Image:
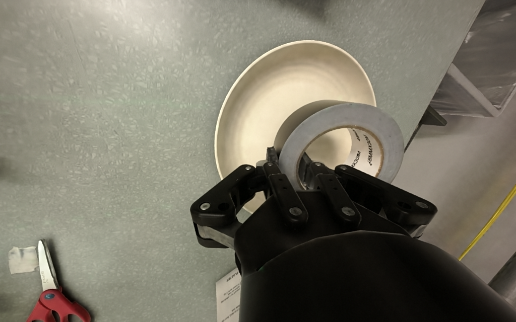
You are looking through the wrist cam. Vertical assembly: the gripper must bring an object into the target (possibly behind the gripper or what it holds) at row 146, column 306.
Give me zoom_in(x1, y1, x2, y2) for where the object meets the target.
zoom_in(196, 0, 516, 320)
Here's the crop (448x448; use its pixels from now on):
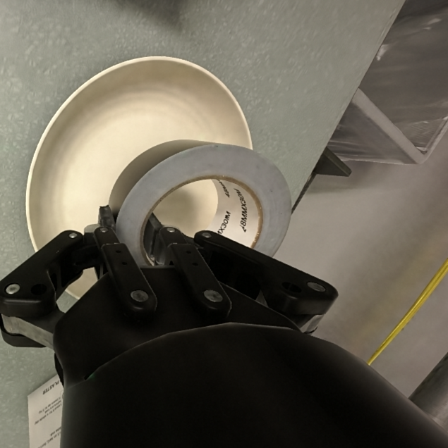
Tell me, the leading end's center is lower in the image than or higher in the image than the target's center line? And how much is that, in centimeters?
0.3 cm higher
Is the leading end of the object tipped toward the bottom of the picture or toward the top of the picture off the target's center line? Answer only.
Up
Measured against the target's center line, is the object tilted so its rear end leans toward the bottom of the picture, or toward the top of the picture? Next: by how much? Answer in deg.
11° down
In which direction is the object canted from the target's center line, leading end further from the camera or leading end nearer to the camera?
Further
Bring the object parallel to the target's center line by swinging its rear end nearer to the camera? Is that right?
No
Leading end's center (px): (173, 209)
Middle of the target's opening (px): (154, 205)
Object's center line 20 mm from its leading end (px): (182, 218)
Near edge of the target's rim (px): (36, 159)
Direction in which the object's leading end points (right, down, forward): [0.00, -0.41, 0.91]
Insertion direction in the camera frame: [-0.29, -0.31, 0.90]
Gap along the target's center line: 2.8 cm
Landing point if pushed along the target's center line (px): (155, 202)
